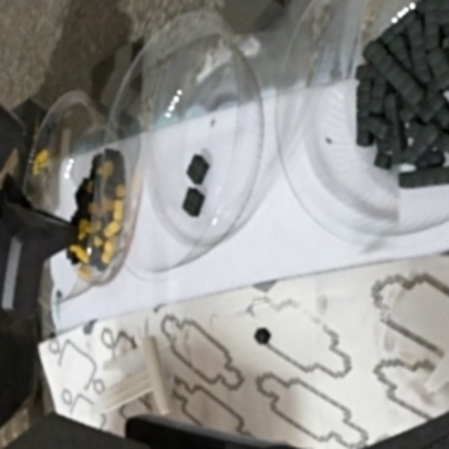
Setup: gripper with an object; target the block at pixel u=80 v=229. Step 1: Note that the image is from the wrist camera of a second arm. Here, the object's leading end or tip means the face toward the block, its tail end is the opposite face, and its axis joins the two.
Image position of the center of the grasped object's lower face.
[77, 230]
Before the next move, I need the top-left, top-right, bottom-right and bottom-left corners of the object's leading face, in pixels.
[76, 215], [80, 216], [78, 246], [74, 245]
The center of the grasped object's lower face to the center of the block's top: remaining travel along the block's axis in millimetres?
5 mm
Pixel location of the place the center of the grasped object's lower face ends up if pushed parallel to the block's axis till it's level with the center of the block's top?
[82, 231]
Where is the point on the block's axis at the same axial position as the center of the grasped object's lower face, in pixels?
[75, 229]
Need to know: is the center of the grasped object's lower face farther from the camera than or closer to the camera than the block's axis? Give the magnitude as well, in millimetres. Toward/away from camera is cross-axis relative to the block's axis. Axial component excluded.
Can't tell exactly from this view: probably between 15 mm closer and 1 mm closer. A closer look or another angle would help.
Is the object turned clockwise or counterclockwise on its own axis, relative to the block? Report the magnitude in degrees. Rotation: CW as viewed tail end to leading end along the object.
19.9 degrees counterclockwise
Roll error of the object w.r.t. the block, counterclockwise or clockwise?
counterclockwise
